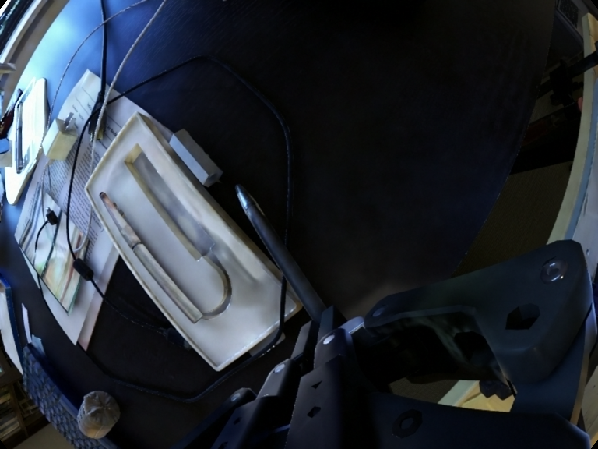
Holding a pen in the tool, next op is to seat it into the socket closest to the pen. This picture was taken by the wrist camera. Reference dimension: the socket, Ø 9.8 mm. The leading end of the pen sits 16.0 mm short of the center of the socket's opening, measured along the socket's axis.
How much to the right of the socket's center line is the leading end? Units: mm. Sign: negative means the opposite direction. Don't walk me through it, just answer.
8.5
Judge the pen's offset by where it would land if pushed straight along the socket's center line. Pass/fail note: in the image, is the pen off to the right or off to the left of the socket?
Off to the right
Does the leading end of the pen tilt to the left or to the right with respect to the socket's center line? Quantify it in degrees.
right, 9.1°
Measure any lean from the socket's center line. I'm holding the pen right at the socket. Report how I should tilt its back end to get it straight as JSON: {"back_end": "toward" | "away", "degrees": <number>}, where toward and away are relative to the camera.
{"back_end": "away", "degrees": 20.7}
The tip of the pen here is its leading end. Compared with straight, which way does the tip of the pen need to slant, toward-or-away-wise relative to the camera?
Toward the camera
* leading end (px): (238, 186)
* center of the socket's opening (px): (213, 178)
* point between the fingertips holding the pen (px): (331, 330)
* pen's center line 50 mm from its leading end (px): (275, 246)
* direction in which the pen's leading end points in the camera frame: [-0.53, -0.74, 0.41]
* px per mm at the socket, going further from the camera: 0.6
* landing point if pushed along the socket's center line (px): (223, 169)
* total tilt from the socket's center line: 22.5°
